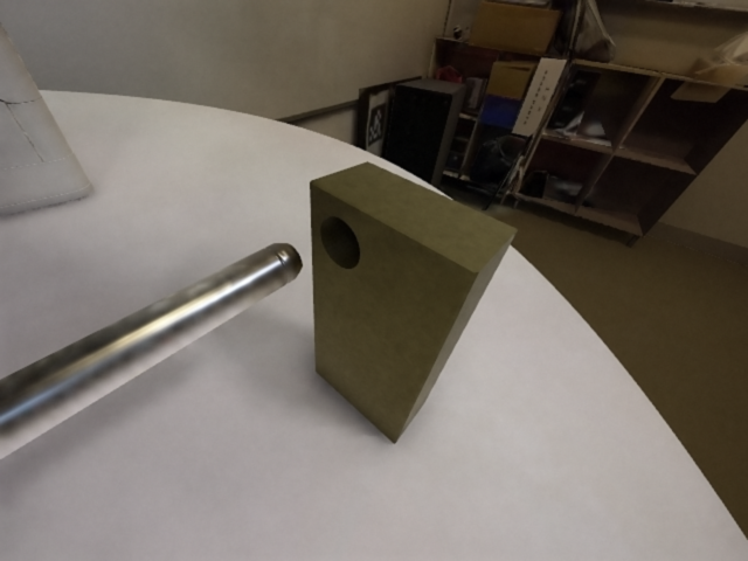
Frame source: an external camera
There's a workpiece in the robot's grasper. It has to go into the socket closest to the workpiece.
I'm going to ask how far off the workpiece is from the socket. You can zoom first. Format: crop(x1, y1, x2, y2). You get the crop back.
crop(130, 100, 390, 360)
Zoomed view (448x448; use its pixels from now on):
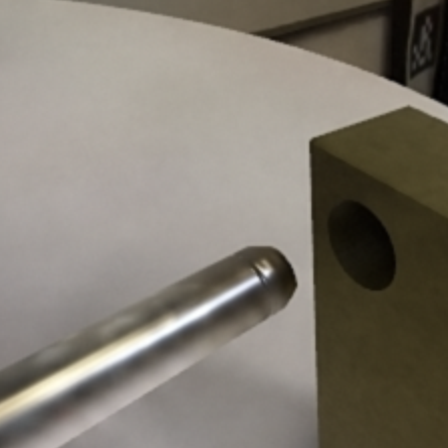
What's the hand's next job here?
Shift the workpiece 2.7 mm down in the image and 6.0 mm towards the camera. Then guide it straight in.
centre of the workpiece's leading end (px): (285, 267)
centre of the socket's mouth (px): (360, 247)
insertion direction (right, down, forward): [0.63, -0.47, 0.61]
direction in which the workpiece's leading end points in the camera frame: [0.65, -0.45, 0.61]
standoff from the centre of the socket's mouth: 10.4 mm
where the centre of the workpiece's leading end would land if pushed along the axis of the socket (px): (334, 242)
